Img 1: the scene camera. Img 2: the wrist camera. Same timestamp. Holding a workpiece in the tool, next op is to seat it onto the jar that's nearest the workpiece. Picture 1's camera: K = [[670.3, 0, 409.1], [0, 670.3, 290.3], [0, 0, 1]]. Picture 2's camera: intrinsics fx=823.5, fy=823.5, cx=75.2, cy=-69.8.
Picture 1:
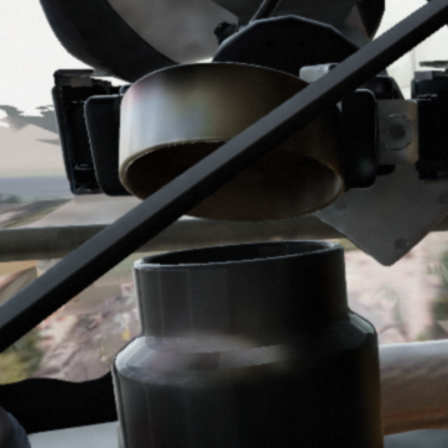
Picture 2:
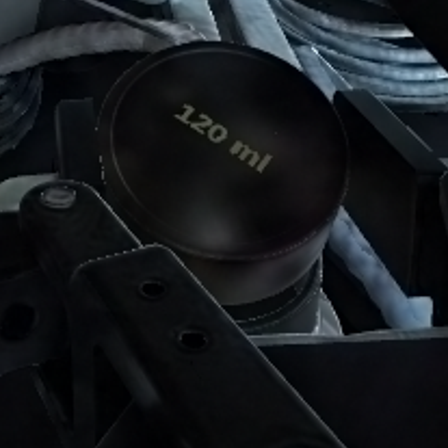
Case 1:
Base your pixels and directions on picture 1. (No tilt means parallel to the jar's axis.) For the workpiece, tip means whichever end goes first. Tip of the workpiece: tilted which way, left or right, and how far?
3.8° to the left

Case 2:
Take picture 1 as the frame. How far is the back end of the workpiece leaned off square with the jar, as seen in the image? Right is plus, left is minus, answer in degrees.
3.8°

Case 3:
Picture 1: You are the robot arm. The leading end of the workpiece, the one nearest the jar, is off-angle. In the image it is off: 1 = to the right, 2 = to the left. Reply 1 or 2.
2

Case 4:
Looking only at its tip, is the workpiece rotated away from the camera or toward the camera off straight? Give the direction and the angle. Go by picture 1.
Toward the camera, 21.8°

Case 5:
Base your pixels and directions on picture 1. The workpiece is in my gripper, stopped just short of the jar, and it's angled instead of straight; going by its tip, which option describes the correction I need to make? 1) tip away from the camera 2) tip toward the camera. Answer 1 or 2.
1

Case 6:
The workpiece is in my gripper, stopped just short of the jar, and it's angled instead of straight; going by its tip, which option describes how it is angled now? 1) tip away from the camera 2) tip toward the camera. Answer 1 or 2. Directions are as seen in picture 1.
2
